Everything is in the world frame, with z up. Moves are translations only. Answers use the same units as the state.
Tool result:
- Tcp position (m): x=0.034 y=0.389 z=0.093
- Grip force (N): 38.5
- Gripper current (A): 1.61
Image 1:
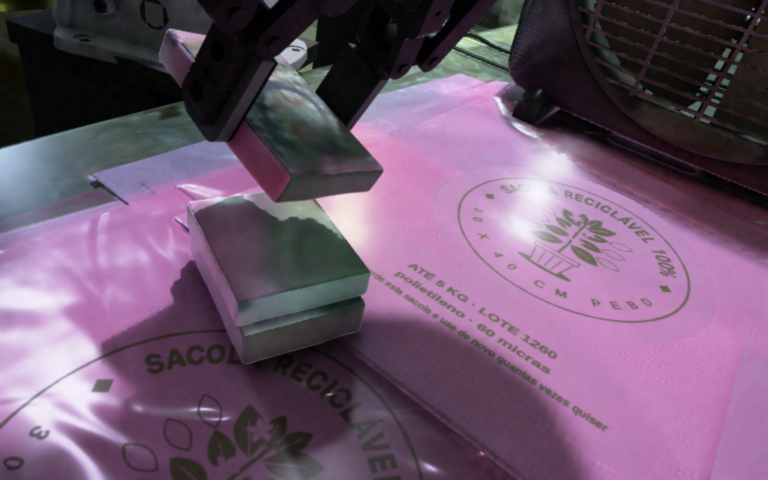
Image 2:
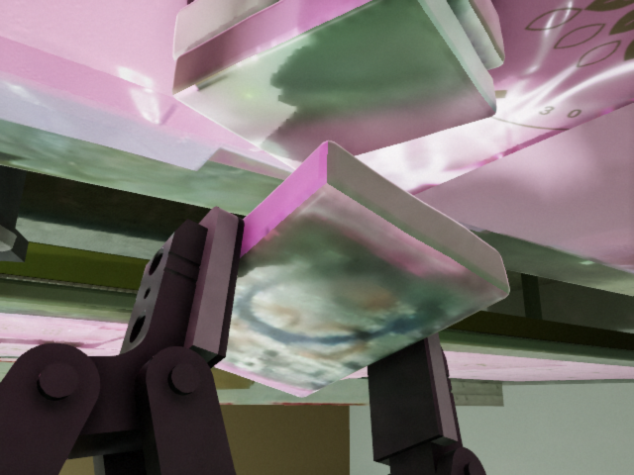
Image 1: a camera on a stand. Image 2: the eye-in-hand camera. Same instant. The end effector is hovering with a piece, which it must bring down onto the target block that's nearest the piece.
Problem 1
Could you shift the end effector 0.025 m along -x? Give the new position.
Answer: x=0.009 y=0.389 z=0.093

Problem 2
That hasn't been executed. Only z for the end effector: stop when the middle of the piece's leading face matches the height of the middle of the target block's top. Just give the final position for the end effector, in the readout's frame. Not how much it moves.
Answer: x=0.034 y=0.389 z=0.046
